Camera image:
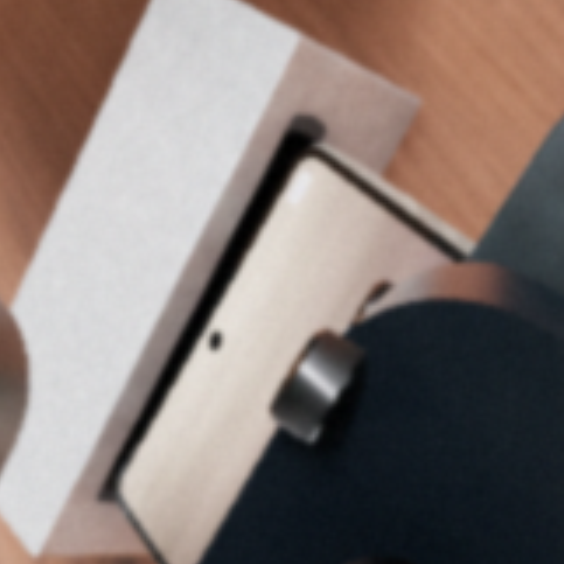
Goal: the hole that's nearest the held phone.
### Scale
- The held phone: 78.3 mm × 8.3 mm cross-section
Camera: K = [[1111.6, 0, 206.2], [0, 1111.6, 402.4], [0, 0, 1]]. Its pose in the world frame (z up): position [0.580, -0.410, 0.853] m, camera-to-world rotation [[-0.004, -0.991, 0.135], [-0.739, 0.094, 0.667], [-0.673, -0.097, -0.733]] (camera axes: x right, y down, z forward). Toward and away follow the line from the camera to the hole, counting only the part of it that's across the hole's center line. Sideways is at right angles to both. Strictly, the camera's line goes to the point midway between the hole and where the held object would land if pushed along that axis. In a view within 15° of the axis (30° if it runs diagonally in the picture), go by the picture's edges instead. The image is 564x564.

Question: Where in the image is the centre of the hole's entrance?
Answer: (206, 321)
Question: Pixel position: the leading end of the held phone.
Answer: (215, 326)
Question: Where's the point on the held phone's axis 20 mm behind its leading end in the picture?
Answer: (271, 385)
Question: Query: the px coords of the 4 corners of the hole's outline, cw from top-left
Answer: (288, 128), (319, 142), (135, 490), (102, 489)
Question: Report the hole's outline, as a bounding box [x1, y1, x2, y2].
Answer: [102, 128, 319, 490]
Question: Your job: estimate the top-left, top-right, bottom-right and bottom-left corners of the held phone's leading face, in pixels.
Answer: (299, 142), (332, 157), (143, 485), (110, 480)
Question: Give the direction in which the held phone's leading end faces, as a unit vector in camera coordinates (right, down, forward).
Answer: [-0.47, -0.56, 0.69]
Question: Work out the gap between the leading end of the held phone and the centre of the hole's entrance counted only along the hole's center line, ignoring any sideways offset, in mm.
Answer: 6.7 mm
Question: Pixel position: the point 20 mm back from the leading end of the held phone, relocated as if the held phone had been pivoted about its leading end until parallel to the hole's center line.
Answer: (283, 383)
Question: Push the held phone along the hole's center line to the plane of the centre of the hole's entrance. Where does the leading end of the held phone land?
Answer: (195, 308)
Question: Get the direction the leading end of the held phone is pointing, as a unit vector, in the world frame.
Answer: [0.65, 0.75, -0.14]
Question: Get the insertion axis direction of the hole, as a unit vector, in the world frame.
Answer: [0.62, 0.79, 0.00]
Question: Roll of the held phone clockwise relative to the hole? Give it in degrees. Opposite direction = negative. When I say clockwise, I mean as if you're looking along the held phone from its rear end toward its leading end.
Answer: 0.1
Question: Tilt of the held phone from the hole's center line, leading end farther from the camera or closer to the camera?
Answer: Farther
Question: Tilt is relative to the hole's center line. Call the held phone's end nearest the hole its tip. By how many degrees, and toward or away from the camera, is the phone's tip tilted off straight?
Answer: 6.6 degrees, away from the camera.
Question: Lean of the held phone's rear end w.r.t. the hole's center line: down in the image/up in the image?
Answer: Down
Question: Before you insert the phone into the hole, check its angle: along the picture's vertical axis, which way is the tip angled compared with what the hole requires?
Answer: Up
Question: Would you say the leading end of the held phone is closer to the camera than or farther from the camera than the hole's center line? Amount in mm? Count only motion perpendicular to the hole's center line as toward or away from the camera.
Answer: Closer, 5.0 mm
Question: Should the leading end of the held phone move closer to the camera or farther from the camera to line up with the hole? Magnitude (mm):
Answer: Farther, 5.0 mm
